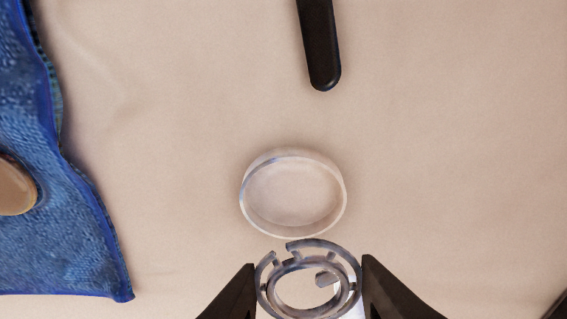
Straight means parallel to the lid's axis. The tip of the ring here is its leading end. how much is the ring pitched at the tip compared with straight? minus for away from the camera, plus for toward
-8°

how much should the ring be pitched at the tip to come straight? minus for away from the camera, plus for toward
+8°

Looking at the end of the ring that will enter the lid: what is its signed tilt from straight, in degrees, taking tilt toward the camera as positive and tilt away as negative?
-8°

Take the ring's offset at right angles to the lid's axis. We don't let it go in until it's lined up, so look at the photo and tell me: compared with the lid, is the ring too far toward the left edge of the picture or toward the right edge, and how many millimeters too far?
Toward the right edge, 4.1 mm

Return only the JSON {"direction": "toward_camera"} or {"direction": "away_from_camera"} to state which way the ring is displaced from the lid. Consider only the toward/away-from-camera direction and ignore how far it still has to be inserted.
{"direction": "away_from_camera"}
